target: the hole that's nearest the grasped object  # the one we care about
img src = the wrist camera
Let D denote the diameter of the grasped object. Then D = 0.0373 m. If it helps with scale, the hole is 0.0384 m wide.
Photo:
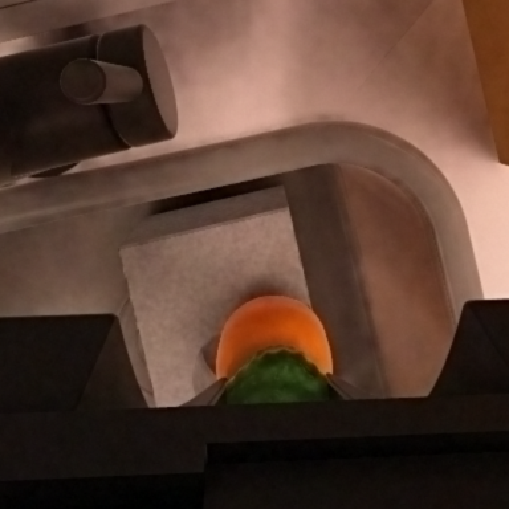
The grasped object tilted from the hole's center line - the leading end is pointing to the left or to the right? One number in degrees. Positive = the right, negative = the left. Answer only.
+0.5
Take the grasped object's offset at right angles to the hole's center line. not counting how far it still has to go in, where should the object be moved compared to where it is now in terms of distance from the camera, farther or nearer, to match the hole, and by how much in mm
farther, 16.2 mm
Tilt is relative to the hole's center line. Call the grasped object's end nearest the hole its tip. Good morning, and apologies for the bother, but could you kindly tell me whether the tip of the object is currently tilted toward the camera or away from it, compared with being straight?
Away
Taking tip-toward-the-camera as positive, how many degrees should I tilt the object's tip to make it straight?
4.0 degrees
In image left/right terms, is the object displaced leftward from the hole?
No
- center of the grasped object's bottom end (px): (273, 348)
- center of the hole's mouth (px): (244, 377)
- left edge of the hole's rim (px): (191, 377)
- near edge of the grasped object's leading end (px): (274, 293)
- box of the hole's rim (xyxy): [192, 325, 296, 429]
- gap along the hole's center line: 10.1 mm
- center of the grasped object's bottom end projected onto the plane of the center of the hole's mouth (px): (273, 334)
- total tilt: 4.0°
